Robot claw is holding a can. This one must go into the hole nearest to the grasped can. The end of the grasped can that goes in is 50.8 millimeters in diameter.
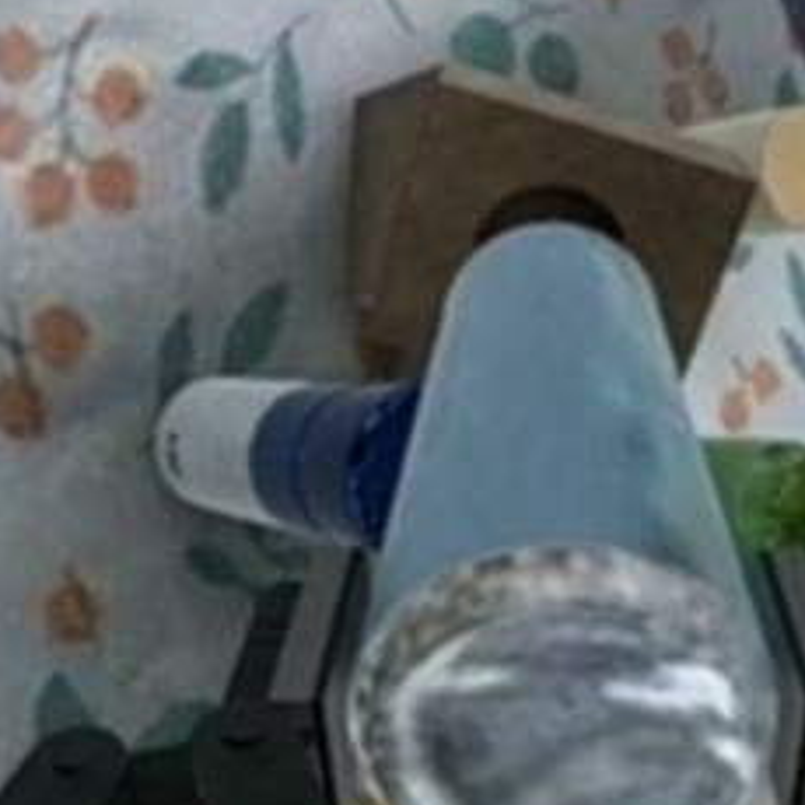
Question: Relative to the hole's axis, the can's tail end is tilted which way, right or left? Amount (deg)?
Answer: left, 0.3°
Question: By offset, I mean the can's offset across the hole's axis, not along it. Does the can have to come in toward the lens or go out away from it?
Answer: out
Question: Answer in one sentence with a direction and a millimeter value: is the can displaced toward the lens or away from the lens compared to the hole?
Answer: It is displaced 20 mm toward the lens.
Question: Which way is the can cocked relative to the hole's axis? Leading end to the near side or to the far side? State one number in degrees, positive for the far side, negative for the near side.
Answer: 0.0
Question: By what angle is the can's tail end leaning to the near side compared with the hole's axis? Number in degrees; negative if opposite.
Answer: 0.0
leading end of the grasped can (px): [551, 327]
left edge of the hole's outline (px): [469, 264]
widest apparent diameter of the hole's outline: 158 px
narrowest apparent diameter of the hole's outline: 150 px
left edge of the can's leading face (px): [443, 331]
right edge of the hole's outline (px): [628, 257]
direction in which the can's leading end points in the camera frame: [-0.12, -0.41, 0.90]
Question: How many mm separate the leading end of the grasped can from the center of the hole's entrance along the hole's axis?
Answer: Can't tell exactly from this far: about 96 to 136 mm. A closer look would settle it.
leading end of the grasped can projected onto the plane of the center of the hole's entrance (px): [546, 201]
